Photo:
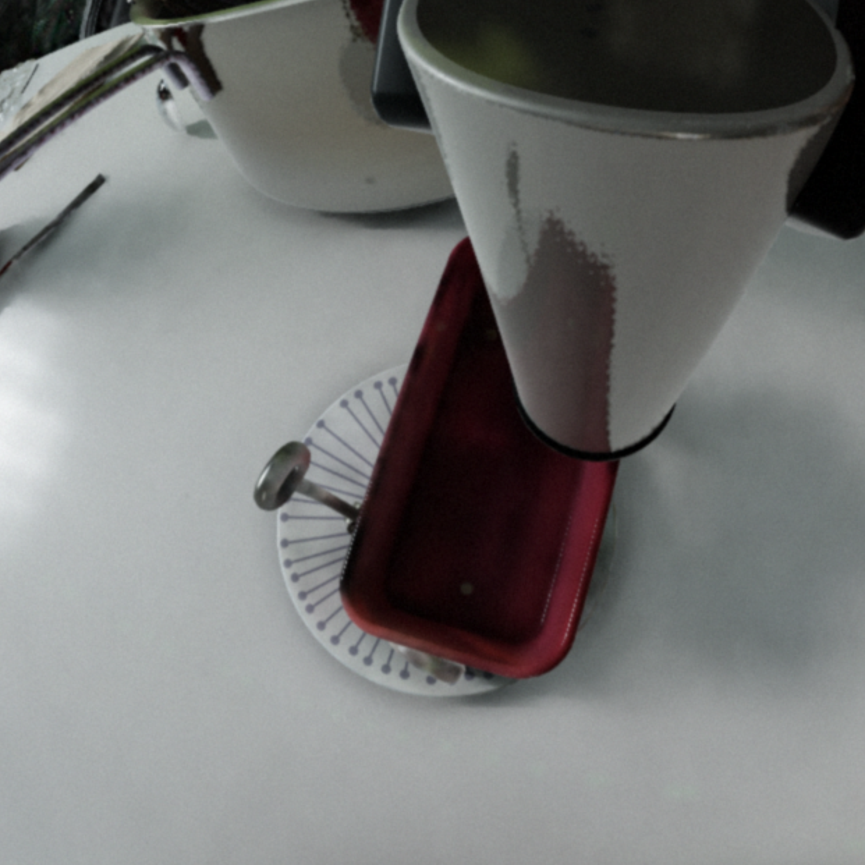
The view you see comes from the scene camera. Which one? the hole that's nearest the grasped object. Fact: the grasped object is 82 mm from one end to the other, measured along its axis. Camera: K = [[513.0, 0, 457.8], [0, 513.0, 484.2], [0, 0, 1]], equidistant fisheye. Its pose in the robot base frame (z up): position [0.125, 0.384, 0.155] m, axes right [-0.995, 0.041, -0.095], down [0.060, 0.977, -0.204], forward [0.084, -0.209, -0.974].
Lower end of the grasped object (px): (595, 381)
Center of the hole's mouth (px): (508, 423)
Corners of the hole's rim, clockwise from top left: (468, 231), (645, 270), (552, 677), (340, 612)
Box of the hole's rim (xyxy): [340, 231, 645, 677]
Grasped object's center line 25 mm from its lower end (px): (602, 328)
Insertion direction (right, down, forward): [0.09, 0.20, 0.97]
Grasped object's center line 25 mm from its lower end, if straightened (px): (618, 320)
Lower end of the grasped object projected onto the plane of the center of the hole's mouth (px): (590, 393)
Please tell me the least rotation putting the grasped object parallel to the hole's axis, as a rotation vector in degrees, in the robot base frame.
[3, -6, 0]
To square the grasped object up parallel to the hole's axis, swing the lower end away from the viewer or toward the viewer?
Toward
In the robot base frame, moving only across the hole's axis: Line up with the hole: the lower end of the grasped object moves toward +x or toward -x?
+x
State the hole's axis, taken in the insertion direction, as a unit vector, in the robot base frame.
[0.00, 0.00, -1.00]
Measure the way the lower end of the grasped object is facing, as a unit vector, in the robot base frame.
[-0.11, -0.05, -0.99]
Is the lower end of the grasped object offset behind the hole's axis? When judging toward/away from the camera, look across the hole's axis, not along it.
Yes
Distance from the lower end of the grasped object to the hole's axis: 1.9 cm
